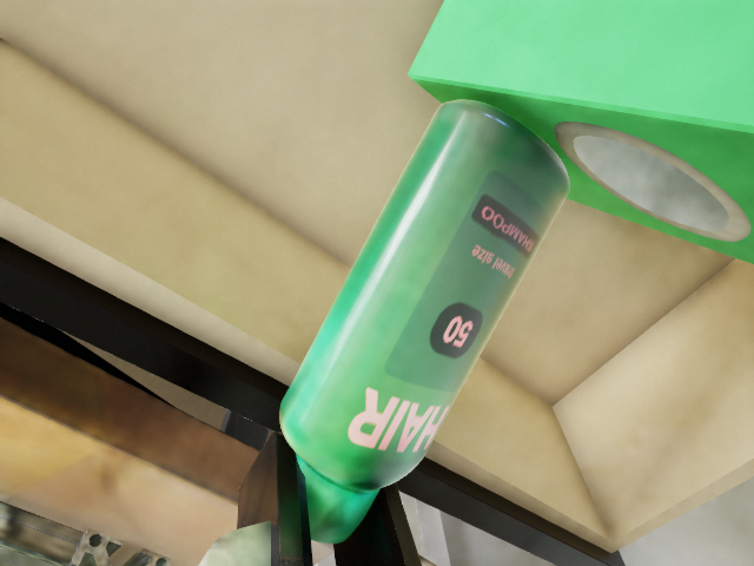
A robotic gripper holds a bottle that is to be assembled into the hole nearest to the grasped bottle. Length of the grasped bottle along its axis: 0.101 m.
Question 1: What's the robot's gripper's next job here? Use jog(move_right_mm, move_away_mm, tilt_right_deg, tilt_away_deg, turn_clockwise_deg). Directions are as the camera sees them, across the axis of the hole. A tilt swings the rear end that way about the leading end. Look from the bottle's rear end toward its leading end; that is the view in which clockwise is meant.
jog(30.2, 0.0, -2, 5, 0)
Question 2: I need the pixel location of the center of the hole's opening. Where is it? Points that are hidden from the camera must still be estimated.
[650, 187]
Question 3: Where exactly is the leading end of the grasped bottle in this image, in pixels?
[512, 141]
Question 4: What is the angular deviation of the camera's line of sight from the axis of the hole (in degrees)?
76 degrees
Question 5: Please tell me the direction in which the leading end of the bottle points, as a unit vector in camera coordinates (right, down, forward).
[0.47, -0.88, -0.09]
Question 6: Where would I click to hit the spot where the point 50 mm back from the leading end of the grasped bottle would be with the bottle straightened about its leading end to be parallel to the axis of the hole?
[407, 328]
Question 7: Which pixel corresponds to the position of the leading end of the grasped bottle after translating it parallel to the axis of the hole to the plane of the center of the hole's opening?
[519, 128]
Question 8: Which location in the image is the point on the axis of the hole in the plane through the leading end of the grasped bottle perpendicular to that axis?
[641, 201]
